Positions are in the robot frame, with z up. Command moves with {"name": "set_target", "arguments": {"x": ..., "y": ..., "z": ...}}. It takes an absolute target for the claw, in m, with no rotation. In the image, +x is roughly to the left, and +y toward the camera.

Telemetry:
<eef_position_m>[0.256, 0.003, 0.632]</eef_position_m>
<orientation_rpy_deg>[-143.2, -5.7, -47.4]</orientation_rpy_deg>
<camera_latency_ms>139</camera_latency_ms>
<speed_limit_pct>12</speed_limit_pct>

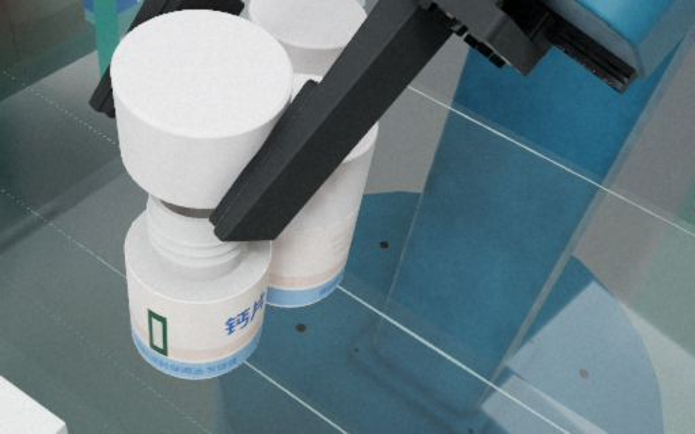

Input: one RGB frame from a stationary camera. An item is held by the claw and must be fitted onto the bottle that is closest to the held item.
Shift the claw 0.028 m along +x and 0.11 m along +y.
{"name": "set_target", "arguments": {"x": 0.284, "y": 0.113, "z": 0.632}}
